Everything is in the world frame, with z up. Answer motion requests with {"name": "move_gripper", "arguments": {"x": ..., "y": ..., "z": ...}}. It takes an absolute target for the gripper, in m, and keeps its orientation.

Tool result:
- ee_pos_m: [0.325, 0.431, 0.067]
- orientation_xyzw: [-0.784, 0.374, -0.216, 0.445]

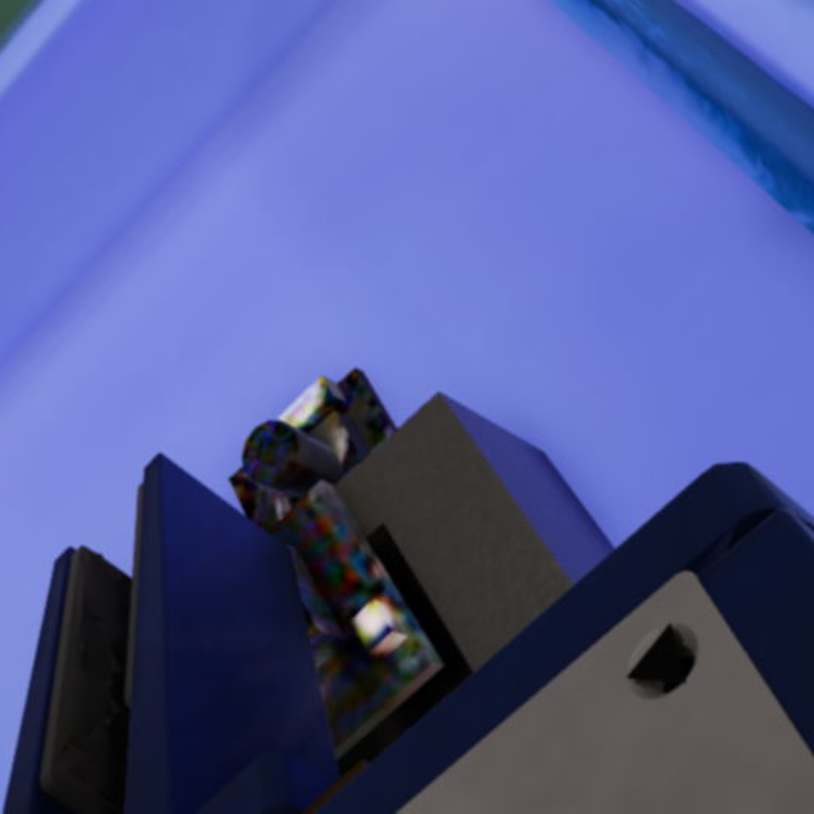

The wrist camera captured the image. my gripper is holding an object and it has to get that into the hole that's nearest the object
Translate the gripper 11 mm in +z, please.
{"name": "move_gripper", "arguments": {"x": 0.325, "y": 0.431, "z": 0.078}}

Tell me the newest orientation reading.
[-0.784, 0.374, -0.216, 0.445]
